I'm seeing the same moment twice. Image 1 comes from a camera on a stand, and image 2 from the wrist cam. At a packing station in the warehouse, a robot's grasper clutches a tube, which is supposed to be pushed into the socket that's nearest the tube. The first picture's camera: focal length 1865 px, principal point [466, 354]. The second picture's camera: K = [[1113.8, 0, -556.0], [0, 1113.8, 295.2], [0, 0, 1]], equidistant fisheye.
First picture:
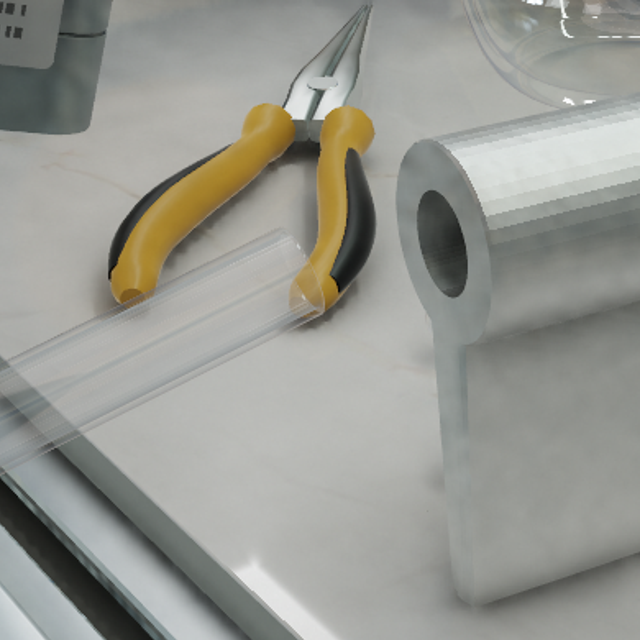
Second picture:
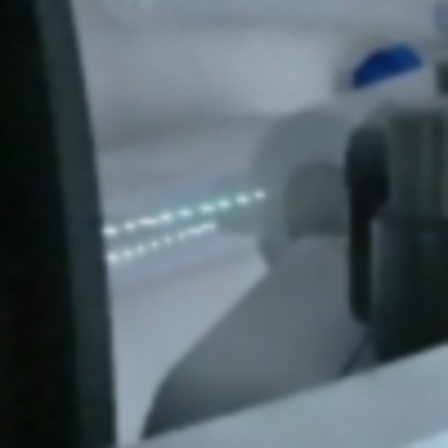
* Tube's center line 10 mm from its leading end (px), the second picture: [181, 225]
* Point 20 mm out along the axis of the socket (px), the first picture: [314, 275]
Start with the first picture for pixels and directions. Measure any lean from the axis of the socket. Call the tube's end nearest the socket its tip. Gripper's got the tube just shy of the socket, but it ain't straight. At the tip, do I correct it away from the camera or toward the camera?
Away
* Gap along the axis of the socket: 19.8 mm
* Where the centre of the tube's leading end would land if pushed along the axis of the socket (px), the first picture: [425, 240]
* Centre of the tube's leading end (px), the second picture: [237, 208]
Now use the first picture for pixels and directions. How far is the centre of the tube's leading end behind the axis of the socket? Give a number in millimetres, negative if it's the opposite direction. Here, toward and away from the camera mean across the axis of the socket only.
+5.2
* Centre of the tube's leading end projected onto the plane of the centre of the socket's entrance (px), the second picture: [314, 177]
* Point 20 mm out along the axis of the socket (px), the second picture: [246, 248]
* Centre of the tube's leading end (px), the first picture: [301, 270]
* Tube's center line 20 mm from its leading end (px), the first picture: [175, 332]
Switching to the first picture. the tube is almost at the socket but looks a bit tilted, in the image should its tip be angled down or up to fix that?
its tip should be angled down.
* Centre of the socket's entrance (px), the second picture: [324, 214]
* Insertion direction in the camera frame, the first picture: [0.88, -0.24, 0.40]
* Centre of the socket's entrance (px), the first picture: [441, 244]
